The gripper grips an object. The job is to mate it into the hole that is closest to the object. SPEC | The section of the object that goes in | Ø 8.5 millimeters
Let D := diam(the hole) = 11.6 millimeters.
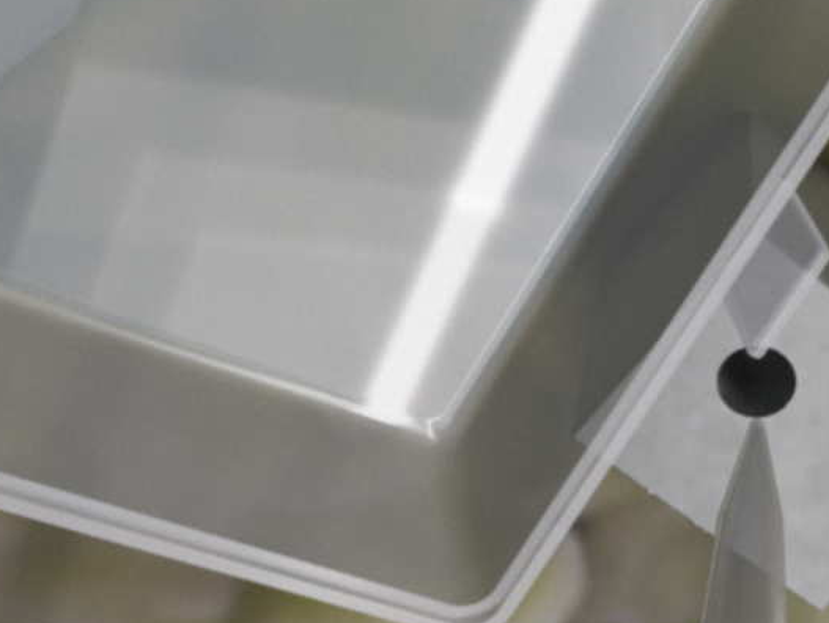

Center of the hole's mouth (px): [756, 382]
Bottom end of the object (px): [757, 423]
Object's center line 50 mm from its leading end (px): [746, 571]
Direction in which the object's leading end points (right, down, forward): [0.04, -0.23, 0.97]
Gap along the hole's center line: 1.3 mm
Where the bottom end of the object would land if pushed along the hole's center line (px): [757, 419]
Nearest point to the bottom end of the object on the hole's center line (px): [756, 386]
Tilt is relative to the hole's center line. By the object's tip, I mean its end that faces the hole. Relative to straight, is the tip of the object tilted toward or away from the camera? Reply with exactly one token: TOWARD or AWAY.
AWAY
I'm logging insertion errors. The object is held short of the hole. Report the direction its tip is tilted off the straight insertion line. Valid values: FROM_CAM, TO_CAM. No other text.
FROM_CAM
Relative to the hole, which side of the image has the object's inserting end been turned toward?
Right
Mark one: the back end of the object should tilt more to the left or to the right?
right
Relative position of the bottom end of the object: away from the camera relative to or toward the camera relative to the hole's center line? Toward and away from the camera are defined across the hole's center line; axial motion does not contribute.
Away
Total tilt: 8°
